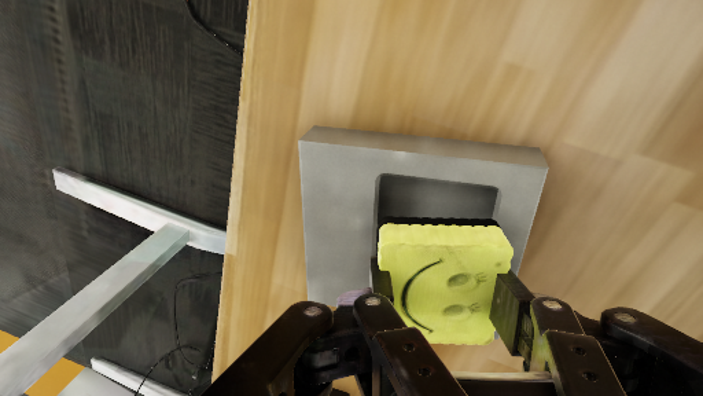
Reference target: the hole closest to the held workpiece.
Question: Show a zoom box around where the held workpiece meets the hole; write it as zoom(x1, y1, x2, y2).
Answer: zoom(330, 160, 550, 380)
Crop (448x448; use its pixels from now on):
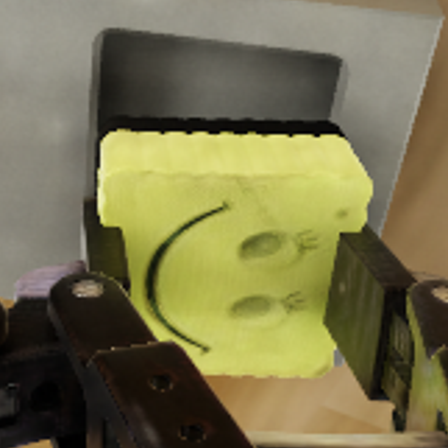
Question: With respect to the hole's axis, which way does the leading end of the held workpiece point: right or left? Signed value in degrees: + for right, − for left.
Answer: -13
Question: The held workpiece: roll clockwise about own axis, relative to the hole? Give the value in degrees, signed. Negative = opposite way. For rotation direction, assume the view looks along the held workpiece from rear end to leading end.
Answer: 0
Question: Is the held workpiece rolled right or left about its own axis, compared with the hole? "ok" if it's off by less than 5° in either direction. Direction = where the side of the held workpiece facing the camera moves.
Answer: ok
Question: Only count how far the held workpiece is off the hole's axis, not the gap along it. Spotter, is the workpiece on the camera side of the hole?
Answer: No
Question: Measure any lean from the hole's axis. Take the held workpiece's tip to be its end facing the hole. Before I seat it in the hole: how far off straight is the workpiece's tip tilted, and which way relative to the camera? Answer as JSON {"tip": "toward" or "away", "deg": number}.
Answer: {"tip": "away", "deg": 4}
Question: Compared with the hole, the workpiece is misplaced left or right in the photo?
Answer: Right
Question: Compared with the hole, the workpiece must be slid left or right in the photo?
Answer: Left
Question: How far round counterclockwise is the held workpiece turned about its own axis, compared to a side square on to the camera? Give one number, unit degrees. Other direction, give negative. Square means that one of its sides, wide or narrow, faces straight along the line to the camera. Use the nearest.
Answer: -18
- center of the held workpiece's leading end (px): [208, 219]
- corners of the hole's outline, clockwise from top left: [92, 24], [354, 56], [306, 261], [83, 221]
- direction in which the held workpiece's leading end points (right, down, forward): [0.03, -0.43, 0.90]
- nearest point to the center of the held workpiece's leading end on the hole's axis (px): [199, 182]
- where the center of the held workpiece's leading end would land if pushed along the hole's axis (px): [212, 184]
